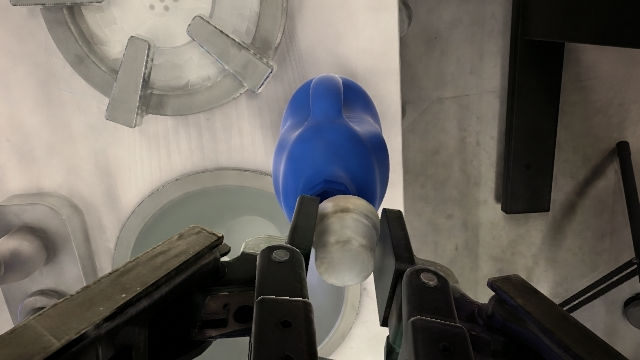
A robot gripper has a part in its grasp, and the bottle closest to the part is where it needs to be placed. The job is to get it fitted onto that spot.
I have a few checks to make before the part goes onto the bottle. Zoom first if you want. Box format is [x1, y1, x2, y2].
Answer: [270, 170, 430, 330]
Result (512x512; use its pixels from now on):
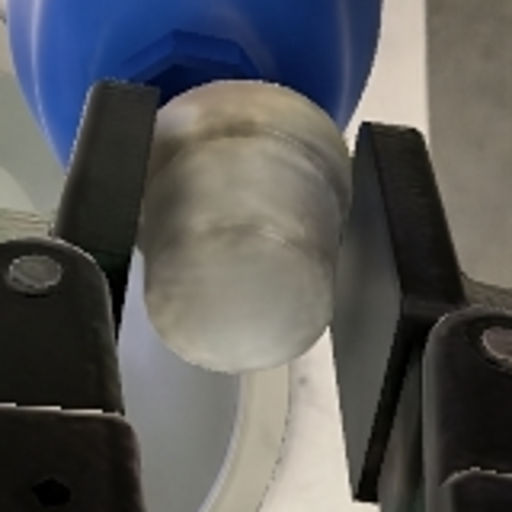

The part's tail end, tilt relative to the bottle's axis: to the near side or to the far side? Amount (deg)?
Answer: Far side, 9°

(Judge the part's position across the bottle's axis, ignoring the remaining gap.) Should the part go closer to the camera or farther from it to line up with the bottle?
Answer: Closer

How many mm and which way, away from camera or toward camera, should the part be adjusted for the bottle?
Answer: 3.3 mm toward the camera.

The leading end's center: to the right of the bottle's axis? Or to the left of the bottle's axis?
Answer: Right

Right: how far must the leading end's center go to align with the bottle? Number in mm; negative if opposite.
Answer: -5.9

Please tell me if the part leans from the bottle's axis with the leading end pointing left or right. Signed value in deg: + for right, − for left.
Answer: +2

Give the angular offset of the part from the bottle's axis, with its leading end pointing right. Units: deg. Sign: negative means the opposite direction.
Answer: +2

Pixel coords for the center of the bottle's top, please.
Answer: (189, 133)

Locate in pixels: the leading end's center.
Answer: (242, 172)

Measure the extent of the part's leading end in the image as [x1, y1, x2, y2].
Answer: [132, 77, 351, 261]

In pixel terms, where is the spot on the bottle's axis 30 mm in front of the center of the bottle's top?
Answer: (185, 256)

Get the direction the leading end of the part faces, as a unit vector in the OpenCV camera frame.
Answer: [0.07, -0.47, 0.88]

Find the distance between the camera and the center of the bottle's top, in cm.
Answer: 17.4 cm

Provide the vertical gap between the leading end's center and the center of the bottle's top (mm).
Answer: 3.5 mm

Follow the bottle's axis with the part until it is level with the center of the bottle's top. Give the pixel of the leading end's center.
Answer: (241, 159)
